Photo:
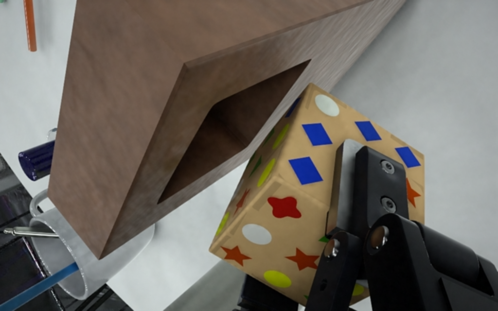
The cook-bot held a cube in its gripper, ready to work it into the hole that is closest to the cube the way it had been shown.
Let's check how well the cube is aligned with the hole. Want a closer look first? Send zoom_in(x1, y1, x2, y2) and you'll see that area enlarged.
zoom_in(130, 1, 440, 311)
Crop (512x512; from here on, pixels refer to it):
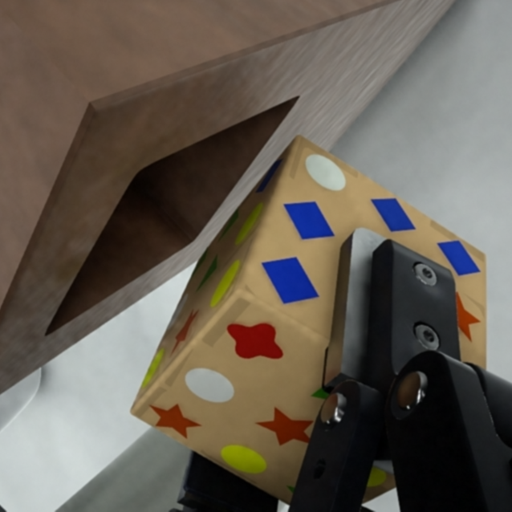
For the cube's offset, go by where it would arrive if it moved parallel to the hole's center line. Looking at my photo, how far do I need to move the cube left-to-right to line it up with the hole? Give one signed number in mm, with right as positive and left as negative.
+2.4 mm
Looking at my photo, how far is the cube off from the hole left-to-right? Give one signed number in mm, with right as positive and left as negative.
-2.4 mm
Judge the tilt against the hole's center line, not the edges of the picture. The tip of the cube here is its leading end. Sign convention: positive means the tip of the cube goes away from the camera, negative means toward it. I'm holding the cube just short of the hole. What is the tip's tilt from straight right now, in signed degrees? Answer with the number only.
-16.2
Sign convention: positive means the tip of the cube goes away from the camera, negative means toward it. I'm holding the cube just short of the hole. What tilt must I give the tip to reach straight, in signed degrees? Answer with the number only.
16.2
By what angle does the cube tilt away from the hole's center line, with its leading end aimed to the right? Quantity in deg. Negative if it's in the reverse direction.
-15.4
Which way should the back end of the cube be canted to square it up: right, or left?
It should be canted left.
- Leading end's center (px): (209, 271)
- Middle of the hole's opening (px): (172, 216)
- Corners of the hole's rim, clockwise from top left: (133, 172), (305, 90), (194, 241), (40, 340)
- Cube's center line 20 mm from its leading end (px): (283, 315)
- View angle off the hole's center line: 76.4°
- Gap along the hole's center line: 15.3 mm
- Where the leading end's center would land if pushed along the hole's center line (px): (164, 222)
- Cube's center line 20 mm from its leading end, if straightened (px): (270, 336)
